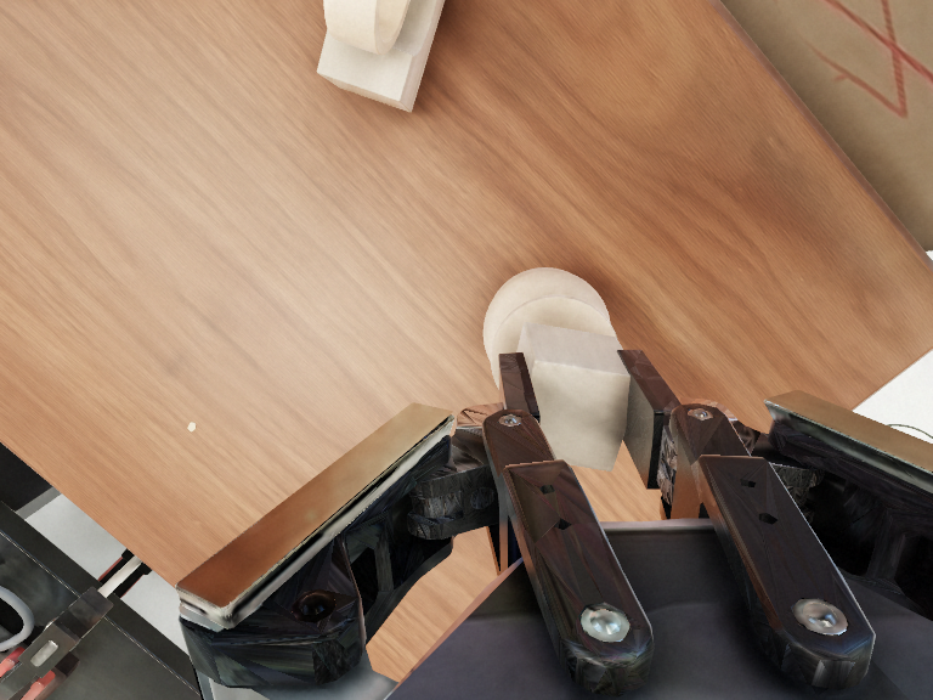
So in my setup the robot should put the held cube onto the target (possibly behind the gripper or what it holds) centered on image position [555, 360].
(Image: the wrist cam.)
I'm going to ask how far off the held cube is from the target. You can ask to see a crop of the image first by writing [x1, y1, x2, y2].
[450, 220, 690, 460]
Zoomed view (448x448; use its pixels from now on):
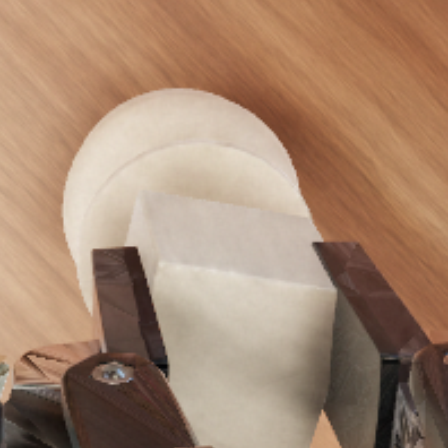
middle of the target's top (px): (197, 262)
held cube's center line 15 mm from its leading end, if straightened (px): (211, 310)
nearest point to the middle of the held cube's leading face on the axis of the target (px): (199, 270)
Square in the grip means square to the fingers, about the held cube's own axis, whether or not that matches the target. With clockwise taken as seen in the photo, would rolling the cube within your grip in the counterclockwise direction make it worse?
No
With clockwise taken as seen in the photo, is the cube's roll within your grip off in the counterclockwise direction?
No
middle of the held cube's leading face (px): (203, 281)
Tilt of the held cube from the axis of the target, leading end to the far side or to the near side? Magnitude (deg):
near side, 8°
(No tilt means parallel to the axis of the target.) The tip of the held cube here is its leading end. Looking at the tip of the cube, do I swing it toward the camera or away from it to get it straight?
Away
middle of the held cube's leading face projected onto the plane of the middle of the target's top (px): (200, 273)
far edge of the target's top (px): (231, 370)
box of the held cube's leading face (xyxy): [100, 185, 310, 371]
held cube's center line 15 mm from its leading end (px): (216, 322)
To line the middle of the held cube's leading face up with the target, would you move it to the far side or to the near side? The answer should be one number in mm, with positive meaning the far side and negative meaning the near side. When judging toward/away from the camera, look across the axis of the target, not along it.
-2.0
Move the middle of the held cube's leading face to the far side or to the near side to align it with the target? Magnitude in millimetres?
near side, 2.0 mm
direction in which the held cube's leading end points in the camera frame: [0.01, -0.37, 0.93]
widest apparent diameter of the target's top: 243 px
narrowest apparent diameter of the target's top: 230 px
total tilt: 8°
